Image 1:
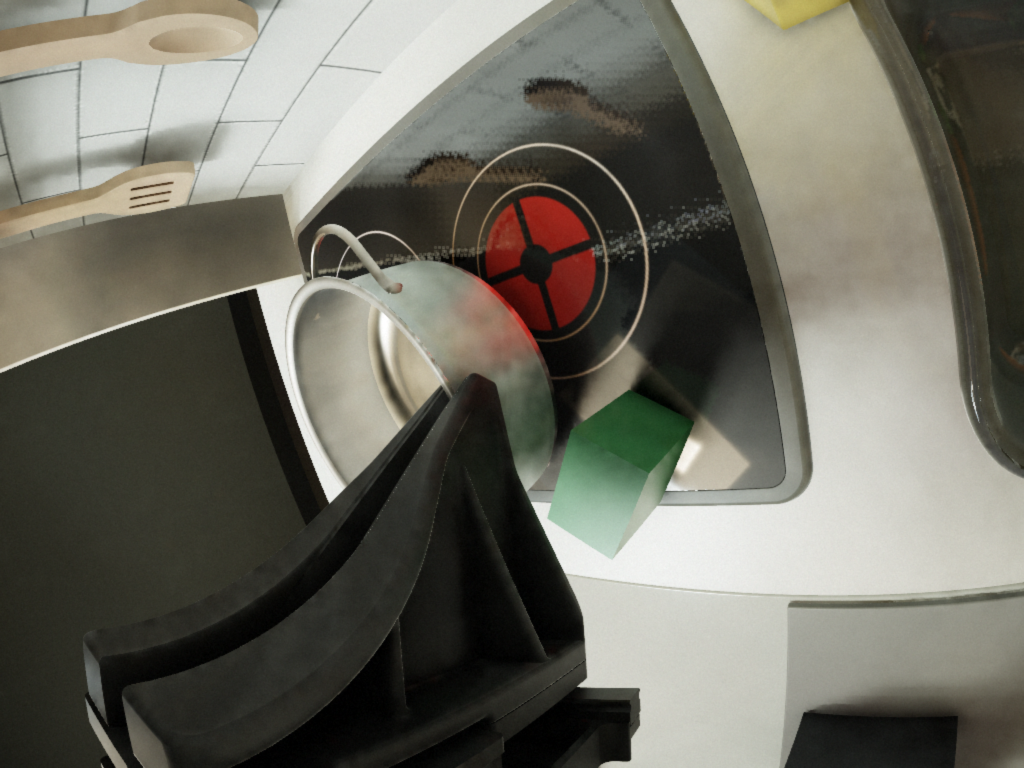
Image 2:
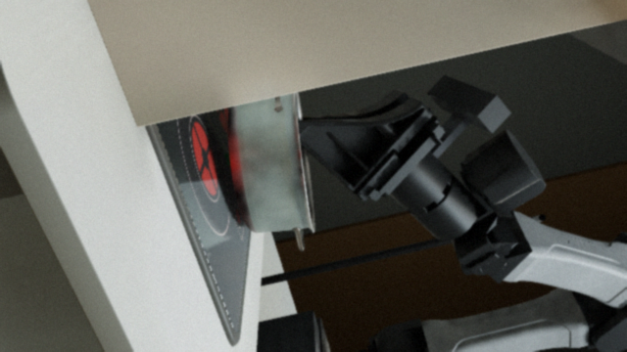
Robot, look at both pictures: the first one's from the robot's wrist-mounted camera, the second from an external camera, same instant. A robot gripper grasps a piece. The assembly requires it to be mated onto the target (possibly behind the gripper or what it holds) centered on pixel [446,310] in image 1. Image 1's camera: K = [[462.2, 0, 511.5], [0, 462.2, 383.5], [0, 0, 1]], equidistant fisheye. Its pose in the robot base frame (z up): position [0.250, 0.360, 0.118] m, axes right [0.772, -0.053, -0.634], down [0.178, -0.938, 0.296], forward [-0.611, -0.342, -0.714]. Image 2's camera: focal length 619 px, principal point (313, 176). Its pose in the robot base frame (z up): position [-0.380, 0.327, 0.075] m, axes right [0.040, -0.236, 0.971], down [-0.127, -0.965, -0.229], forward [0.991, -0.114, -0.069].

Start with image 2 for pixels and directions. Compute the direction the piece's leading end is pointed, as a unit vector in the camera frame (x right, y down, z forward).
[-0.99, 0.12, 0.03]
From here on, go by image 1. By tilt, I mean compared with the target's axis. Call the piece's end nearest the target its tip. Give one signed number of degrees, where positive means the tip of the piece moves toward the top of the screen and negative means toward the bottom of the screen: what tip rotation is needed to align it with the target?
-7
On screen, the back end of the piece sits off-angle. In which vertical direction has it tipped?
Down
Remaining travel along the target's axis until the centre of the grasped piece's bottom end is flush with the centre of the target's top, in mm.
9.0 mm
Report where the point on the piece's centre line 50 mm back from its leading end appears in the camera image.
(371, 431)
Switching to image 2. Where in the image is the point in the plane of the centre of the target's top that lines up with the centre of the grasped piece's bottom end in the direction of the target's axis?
(228, 167)
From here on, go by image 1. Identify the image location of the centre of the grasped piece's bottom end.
(460, 379)
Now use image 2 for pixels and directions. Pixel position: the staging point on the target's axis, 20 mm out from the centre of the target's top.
(240, 127)
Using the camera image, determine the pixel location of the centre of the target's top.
(215, 134)
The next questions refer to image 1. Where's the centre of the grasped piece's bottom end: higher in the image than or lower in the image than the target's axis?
Lower
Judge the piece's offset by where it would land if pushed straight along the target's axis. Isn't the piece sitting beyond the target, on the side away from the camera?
No
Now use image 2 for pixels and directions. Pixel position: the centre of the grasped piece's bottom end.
(239, 164)
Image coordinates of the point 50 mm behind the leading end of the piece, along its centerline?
(301, 157)
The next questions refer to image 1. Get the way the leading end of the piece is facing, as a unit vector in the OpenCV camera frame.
[0.60, -0.40, 0.69]
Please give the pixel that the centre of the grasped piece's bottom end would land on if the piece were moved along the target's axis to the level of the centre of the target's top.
(474, 373)
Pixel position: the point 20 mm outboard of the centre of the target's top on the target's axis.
(412, 318)
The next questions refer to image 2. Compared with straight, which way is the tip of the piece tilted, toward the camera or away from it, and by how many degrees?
Toward the camera, 2°
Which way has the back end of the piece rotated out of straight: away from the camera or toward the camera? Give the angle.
Away from the camera, 2°
